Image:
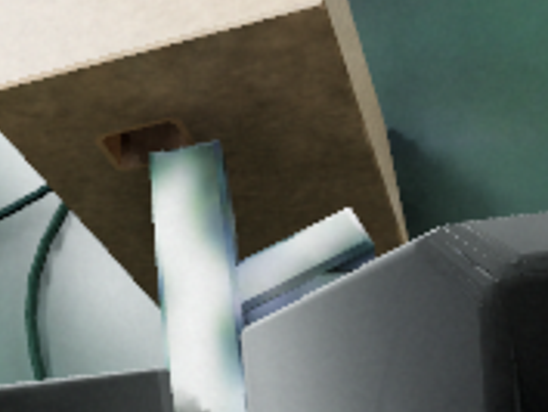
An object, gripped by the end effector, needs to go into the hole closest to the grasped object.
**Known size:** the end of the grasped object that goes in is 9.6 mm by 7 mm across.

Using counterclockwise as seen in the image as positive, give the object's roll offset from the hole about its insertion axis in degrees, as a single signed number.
-8
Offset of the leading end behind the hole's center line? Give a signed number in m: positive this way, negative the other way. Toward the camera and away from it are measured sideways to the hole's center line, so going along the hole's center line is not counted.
-0.003
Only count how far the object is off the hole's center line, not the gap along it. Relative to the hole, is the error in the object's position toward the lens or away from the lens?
Toward the lens
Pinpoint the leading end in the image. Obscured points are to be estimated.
(189, 157)
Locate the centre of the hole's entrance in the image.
(147, 145)
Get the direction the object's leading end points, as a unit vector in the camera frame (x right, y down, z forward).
[-0.06, -0.82, 0.57]
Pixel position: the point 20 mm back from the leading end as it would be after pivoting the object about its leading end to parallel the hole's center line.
(195, 299)
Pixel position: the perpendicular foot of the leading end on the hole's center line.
(147, 171)
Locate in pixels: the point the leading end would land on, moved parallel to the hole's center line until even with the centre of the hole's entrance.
(187, 131)
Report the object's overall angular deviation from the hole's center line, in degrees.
1
